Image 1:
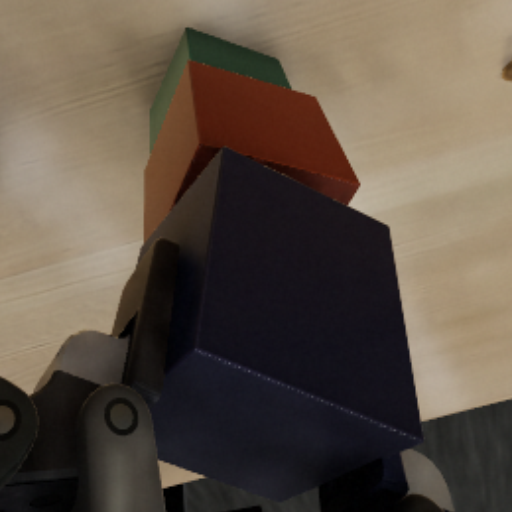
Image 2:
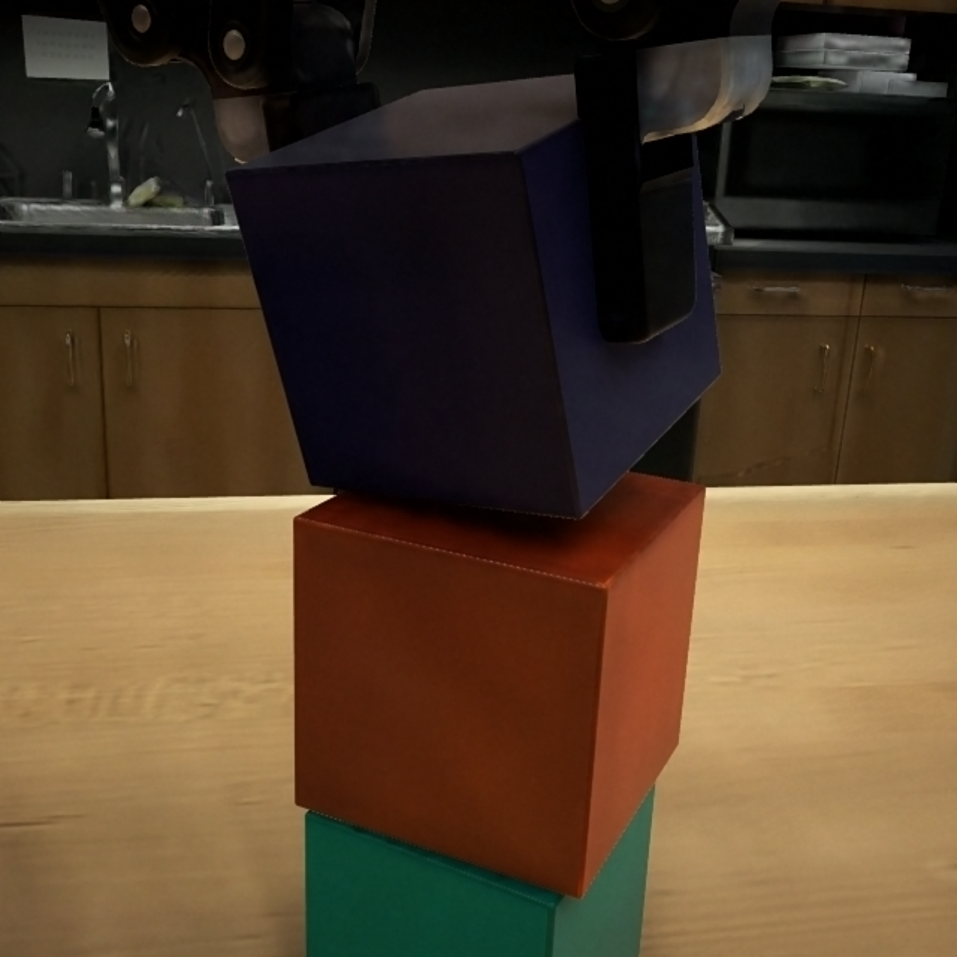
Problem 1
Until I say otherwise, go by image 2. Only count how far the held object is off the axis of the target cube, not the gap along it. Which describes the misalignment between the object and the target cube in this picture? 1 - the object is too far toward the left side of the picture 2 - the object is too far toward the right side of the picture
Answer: 2
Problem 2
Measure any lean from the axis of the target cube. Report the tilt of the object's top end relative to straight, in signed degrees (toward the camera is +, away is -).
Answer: +8°
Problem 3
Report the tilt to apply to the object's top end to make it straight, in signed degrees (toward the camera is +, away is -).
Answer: -8°
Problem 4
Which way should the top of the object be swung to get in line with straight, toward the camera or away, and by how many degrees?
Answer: Away from the camera, 8°
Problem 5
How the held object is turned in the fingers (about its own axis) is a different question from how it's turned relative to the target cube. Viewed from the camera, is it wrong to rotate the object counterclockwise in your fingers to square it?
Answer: No
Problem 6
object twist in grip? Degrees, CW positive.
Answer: +2°
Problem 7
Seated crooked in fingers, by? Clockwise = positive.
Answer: +2°
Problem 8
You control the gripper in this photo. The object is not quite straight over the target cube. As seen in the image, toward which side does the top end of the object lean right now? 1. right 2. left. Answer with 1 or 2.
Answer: 2
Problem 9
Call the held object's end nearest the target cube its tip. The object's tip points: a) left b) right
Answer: b
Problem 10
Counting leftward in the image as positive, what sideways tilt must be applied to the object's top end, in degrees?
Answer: -13°
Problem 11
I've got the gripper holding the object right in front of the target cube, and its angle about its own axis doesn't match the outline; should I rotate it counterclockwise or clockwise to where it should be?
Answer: Rotate it 8° counterclockwise.
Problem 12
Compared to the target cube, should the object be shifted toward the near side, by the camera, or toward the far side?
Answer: Toward the near side, 7 mm.
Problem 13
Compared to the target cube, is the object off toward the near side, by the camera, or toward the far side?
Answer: Toward the far side, 7 mm.
